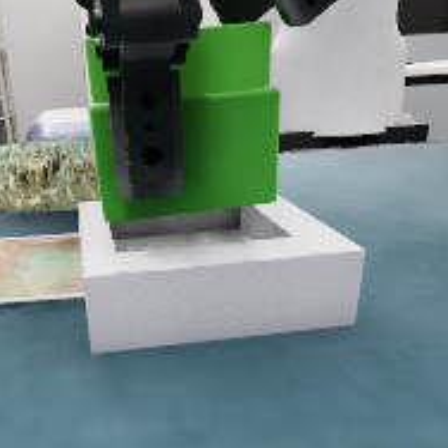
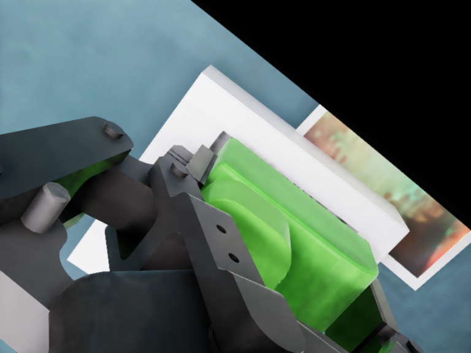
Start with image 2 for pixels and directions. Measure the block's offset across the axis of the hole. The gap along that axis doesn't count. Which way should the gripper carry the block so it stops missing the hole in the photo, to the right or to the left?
It should carry it to the left.

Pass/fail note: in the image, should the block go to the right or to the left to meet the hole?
To the left

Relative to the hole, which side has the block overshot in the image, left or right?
Right

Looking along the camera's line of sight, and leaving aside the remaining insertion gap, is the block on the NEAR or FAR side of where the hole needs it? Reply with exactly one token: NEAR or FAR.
NEAR

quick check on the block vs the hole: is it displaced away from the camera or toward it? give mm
toward the camera, 3.0 mm

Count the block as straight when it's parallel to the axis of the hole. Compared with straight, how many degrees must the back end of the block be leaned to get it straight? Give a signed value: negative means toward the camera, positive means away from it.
+3°
